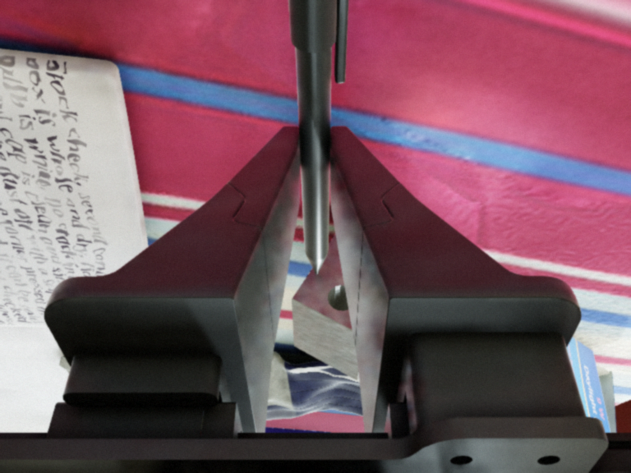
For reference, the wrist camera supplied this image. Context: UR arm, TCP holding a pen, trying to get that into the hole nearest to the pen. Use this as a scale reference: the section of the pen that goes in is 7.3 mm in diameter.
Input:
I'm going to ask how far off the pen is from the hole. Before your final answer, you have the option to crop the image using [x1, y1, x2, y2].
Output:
[270, 230, 390, 350]
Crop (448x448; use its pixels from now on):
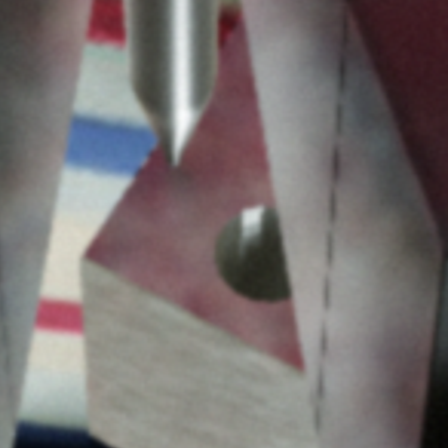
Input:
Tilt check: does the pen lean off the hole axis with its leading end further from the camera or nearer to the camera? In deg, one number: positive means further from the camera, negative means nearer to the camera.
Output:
+1
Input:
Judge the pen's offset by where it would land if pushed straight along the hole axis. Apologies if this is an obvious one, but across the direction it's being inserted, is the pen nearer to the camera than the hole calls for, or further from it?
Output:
further
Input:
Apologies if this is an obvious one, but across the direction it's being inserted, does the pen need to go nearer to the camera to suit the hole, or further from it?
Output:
nearer
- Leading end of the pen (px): [173, 162]
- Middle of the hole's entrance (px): [267, 254]
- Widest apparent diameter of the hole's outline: 107 px
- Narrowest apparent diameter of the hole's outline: 94 px
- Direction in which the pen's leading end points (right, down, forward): [0.01, 0.52, 0.86]
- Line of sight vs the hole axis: 27°
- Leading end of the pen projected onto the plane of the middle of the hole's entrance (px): [173, 164]
